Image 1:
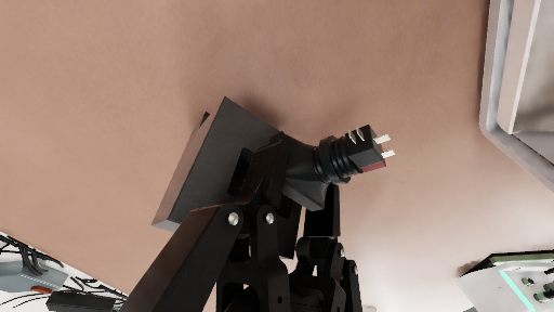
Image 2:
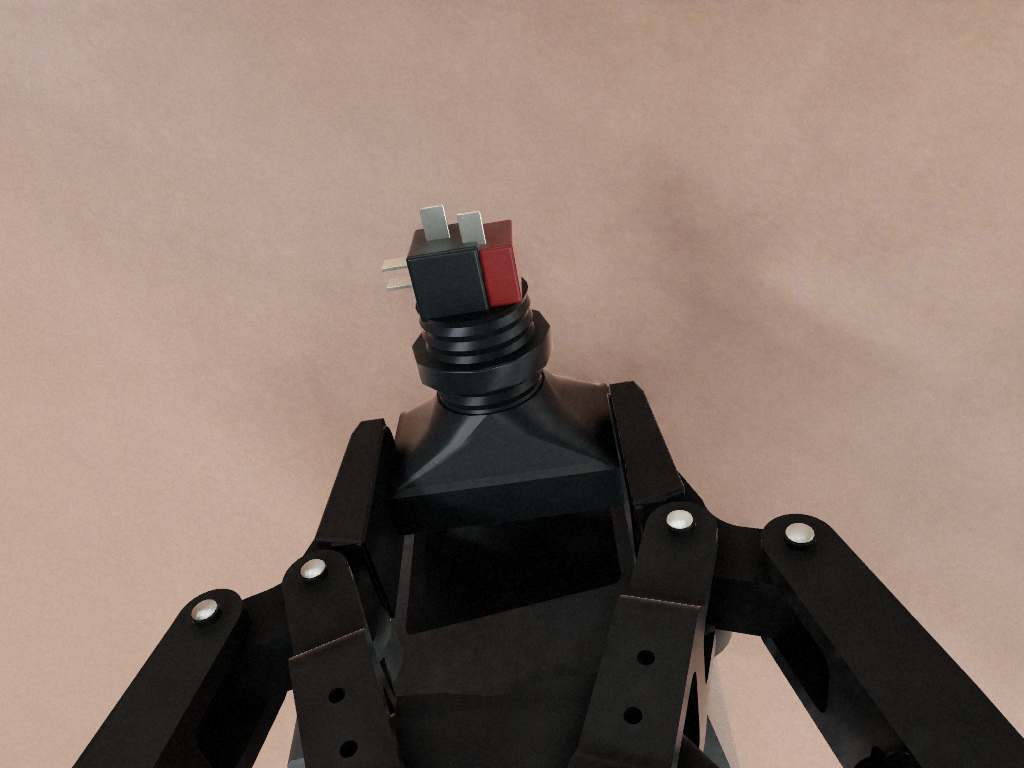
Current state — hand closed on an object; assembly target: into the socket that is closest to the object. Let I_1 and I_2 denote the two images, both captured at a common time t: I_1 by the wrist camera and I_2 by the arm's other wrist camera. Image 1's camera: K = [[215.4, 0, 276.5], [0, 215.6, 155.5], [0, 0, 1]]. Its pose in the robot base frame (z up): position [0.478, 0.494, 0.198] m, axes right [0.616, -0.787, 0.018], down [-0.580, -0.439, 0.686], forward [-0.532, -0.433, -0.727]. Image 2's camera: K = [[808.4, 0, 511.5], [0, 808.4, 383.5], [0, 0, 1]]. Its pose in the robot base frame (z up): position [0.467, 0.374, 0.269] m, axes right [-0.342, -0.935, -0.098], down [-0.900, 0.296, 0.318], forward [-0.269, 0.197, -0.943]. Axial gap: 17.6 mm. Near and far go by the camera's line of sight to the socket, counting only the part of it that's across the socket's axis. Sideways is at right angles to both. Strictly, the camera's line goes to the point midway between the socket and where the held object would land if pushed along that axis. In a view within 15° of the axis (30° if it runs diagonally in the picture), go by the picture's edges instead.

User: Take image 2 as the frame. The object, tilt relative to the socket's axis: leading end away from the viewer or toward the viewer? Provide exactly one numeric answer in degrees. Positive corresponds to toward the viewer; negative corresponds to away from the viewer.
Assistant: 4

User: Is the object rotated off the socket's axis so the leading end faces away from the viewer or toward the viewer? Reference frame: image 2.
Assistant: toward

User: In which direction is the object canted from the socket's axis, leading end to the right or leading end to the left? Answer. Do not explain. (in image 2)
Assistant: left

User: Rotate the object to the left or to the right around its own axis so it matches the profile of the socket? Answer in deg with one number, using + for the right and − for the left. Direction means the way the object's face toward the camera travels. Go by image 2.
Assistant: -1

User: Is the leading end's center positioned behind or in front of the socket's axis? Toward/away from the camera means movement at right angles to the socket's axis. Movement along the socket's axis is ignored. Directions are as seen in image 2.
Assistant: behind

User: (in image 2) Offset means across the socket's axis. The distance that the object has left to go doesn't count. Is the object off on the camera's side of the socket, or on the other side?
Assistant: the other side

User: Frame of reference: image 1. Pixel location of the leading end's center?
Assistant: (290, 175)

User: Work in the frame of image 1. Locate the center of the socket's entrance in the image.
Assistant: (266, 183)

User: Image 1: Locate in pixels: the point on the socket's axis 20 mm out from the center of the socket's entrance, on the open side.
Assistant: (283, 177)

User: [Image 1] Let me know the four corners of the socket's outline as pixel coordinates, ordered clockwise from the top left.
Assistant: (242, 146), (297, 176), (289, 219), (226, 193)

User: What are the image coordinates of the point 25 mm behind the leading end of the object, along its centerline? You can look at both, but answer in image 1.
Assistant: (322, 164)

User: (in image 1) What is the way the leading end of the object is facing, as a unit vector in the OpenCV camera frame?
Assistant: [-0.75, 0.32, 0.58]

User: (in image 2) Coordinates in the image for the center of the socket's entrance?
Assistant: (508, 547)

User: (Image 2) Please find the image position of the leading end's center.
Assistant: (509, 474)

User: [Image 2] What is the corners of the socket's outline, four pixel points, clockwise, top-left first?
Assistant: (415, 519), (603, 465), (622, 581), (404, 636)

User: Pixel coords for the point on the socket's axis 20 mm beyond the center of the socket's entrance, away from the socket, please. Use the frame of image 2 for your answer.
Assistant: (476, 493)

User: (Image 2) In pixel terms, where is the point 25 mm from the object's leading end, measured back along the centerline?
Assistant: (489, 381)

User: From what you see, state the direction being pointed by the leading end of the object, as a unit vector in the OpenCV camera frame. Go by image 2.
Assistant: [0.17, 0.85, 0.50]

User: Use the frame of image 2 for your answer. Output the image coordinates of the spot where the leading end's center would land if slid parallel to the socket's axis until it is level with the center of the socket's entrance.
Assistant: (535, 522)

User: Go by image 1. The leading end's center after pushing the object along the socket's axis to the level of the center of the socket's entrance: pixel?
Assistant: (276, 180)
